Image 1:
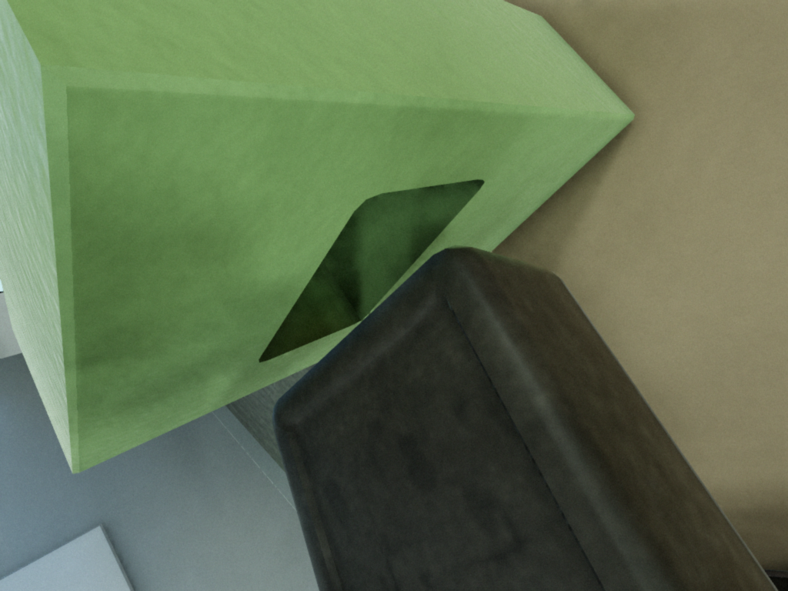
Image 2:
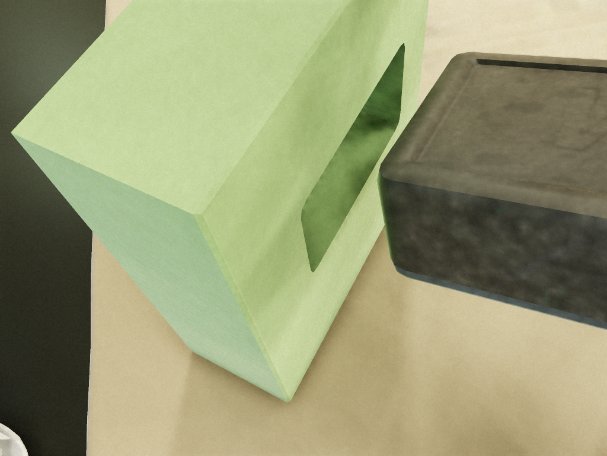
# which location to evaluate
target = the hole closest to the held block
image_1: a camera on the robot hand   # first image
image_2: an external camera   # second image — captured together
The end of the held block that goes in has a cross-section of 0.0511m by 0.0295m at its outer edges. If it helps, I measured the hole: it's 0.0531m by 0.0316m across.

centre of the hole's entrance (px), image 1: [362, 279]
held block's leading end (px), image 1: [401, 333]
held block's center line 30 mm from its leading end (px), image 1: [481, 506]
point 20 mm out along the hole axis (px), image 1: [418, 364]
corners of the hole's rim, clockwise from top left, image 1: [364, 195], [490, 177], [361, 321], [254, 365]
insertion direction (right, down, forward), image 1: [-0.55, -0.80, 0.23]
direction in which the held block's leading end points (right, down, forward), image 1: [-0.39, -0.82, 0.43]
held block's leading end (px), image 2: [420, 156]
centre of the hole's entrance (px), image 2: [357, 159]
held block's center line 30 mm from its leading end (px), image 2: [556, 177]
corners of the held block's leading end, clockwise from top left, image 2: [453, 50], [457, 146], [386, 269], [369, 171]
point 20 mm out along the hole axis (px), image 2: [435, 188]
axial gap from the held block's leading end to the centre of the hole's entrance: 14.2 mm
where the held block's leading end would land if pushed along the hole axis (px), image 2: [365, 136]
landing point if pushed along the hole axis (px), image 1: [359, 270]
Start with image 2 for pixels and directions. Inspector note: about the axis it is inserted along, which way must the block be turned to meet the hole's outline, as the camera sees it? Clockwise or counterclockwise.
counterclockwise
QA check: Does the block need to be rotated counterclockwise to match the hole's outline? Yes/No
Yes
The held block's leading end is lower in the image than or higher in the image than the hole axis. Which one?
higher
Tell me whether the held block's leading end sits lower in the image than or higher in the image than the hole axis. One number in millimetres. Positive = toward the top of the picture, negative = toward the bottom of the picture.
+5.7
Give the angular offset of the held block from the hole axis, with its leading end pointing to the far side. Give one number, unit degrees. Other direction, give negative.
+10
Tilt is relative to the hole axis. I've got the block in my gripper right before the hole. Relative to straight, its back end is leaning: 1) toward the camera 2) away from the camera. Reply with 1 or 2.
1
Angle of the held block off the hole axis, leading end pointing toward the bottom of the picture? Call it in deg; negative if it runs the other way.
+10
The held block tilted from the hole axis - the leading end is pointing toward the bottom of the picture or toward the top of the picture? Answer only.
down
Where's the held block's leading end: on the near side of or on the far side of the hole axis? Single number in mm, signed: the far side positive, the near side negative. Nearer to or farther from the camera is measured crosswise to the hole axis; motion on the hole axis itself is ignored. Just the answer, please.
-0.5
